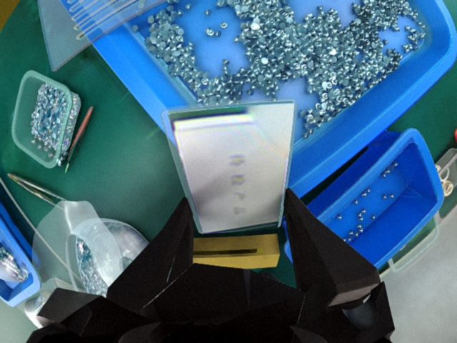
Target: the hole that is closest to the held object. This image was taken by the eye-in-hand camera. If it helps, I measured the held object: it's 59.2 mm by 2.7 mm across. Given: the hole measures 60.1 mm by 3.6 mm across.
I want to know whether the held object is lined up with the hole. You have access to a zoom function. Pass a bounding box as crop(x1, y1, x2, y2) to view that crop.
crop(30, 40, 280, 290)
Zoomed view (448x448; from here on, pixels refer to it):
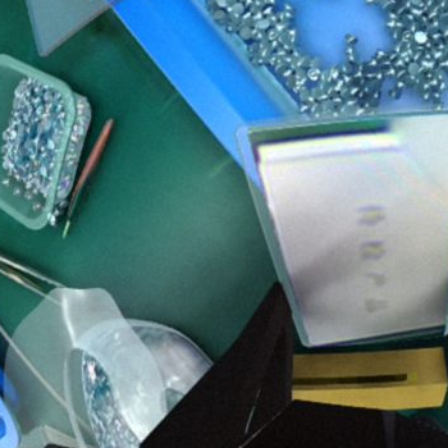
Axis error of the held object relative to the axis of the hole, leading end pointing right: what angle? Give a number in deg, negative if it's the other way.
-0.5
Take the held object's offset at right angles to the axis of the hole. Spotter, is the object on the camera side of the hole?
No
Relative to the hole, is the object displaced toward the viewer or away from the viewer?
Away from the viewer
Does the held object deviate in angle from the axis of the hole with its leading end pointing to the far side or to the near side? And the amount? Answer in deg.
1.4° to the near side
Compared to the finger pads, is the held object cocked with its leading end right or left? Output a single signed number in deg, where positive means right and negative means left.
-1.2
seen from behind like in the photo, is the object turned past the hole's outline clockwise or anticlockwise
anticlockwise
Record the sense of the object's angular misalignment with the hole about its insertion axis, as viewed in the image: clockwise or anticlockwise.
anticlockwise
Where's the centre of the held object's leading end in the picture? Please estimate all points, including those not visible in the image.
x=375, y=341
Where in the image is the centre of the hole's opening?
x=341, y=380
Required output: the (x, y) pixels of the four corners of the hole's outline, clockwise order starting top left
x=277, y=378, x=406, y=373, x=407, y=380, x=276, y=385
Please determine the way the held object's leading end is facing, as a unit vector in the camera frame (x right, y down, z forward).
[0.08, 0.70, 0.71]
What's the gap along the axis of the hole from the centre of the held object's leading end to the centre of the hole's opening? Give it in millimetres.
28.0 mm
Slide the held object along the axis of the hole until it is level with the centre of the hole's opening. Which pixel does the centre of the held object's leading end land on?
x=378, y=370
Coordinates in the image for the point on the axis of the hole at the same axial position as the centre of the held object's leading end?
x=333, y=353
